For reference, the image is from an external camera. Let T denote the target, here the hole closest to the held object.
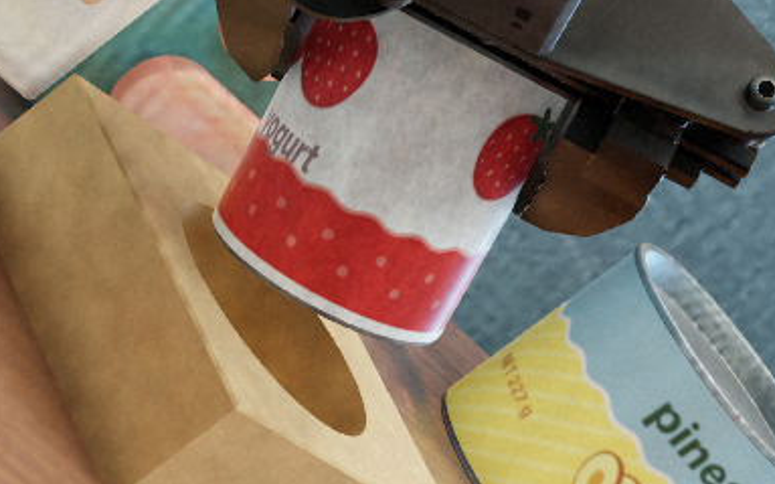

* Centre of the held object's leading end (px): (323, 278)
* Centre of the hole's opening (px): (275, 318)
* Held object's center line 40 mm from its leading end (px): (433, 77)
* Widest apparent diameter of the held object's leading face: 256 px
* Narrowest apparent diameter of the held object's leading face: 70 px
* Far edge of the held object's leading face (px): (350, 255)
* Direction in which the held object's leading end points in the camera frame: [-0.45, 0.85, 0.29]
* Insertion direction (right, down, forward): [-0.76, 0.59, 0.28]
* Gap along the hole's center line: 11.4 mm
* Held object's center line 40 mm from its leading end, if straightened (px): (507, 139)
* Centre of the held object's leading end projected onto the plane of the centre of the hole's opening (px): (272, 317)

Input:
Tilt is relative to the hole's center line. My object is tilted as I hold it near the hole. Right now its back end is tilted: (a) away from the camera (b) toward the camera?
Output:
b

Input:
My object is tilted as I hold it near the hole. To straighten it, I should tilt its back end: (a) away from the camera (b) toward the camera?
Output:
a

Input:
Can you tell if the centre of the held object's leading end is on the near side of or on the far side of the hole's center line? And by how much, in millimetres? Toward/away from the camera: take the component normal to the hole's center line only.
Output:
Near side, 0.9 mm

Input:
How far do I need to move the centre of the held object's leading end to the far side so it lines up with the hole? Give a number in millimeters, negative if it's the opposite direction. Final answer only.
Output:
0.9

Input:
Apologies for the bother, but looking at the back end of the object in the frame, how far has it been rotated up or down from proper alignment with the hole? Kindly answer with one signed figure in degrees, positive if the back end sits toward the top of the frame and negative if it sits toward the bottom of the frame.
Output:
+23.2°
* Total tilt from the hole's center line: 23.4 degrees
